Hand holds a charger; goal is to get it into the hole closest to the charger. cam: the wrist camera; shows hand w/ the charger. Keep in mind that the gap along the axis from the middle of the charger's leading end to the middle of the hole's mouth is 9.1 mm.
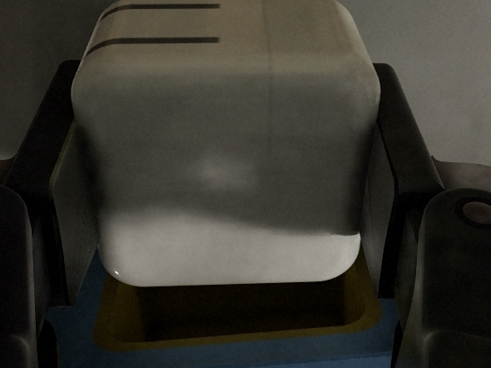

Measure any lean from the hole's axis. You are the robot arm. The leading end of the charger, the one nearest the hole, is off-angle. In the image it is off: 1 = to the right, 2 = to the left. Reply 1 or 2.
2

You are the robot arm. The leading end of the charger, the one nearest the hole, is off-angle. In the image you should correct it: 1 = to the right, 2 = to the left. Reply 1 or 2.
1

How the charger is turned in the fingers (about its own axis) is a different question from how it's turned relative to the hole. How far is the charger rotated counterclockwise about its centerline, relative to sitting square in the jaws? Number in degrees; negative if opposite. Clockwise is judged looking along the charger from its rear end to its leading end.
1

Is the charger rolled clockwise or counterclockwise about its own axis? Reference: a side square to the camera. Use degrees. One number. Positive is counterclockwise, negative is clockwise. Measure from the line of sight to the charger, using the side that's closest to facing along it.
0

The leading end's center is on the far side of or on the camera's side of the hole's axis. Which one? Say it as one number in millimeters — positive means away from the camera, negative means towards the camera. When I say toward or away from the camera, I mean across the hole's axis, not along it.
0.1

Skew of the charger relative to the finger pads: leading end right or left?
right

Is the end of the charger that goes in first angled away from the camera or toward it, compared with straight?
away

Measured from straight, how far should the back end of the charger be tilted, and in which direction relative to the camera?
4°, away from the camera
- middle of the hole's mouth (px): [236, 274]
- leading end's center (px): [230, 238]
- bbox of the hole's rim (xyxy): [105, 218, 370, 345]
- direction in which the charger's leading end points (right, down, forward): [-0.01, 0.83, 0.55]
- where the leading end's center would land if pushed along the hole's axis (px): [234, 274]
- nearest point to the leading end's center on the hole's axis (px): [233, 239]
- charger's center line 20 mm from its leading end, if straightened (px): [221, 149]
